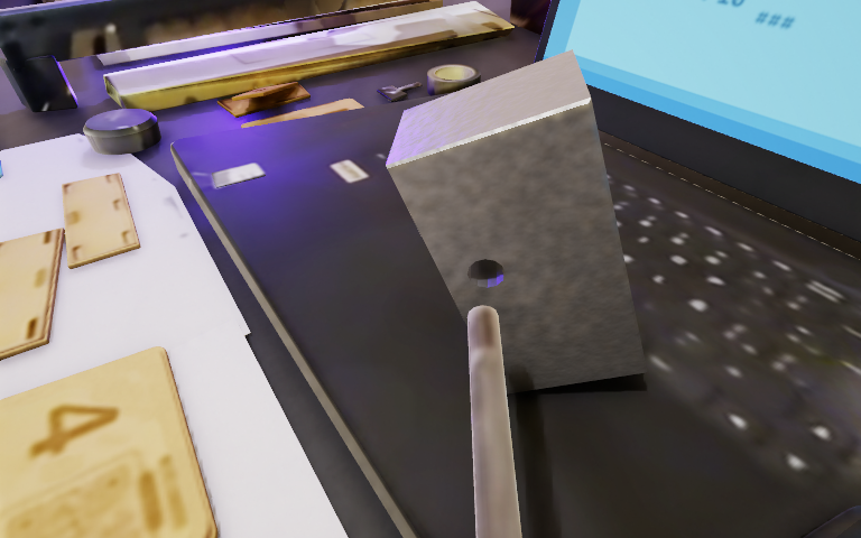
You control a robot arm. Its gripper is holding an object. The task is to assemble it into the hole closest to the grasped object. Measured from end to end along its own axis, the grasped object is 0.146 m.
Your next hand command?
Swing the object's back end 4° left, pivoting on its leading end. Then slide it straight in.
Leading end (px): (482, 316)
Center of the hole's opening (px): (486, 273)
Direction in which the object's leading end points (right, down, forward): [0.03, -0.64, 0.76]
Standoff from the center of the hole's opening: 16.8 mm
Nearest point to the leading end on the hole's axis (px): (485, 316)
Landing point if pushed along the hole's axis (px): (483, 273)
